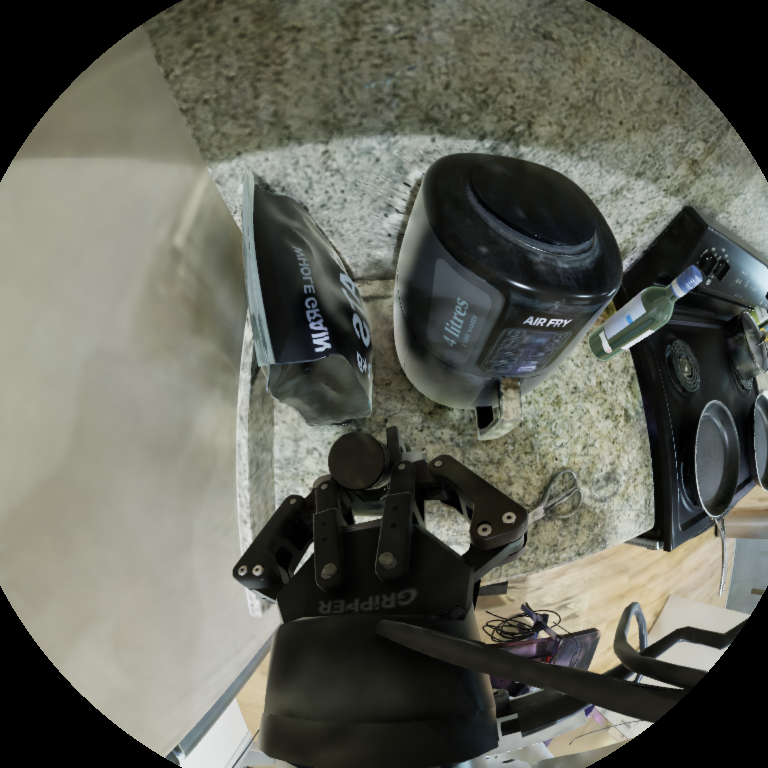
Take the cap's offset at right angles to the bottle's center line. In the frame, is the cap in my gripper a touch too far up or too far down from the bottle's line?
up
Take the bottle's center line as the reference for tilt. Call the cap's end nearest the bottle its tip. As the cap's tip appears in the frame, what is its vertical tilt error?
Tip tilted down
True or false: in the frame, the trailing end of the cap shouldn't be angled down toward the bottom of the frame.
False
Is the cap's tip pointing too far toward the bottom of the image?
Yes
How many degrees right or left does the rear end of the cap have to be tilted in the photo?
10.3° right.
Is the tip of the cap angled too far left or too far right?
Too far right
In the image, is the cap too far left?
No
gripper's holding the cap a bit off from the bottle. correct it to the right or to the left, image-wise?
to the left
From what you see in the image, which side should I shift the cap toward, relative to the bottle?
The left
